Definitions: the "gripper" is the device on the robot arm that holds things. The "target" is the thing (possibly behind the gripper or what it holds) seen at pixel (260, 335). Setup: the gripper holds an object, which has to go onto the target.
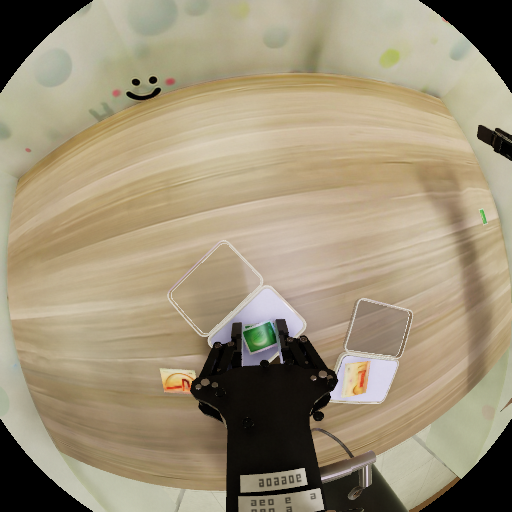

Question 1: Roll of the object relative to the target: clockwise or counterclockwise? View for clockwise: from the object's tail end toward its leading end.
Counterclockwise

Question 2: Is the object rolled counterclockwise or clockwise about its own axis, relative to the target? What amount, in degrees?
15° counterclockwise

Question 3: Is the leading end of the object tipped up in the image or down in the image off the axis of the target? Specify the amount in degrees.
Hard to tell from this view: probably between 8° up and 22° down. I'd look again from closer, or from another side.

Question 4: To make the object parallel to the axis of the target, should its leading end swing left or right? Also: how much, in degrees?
Unclear from this view: probably between 26° left and 4° right. A closer look or another angle would help.

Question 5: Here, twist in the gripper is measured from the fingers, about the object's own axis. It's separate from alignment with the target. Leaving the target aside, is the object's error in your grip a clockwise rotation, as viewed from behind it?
No

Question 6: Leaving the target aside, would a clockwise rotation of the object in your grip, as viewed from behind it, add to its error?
No
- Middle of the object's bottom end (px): (260, 337)
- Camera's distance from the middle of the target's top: 19.5 cm

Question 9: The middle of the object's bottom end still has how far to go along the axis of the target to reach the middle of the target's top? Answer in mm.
Unclear from nearly end-on: probably 0 to 7 mm. A side view would settle it.
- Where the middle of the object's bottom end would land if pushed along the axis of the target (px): (260, 335)
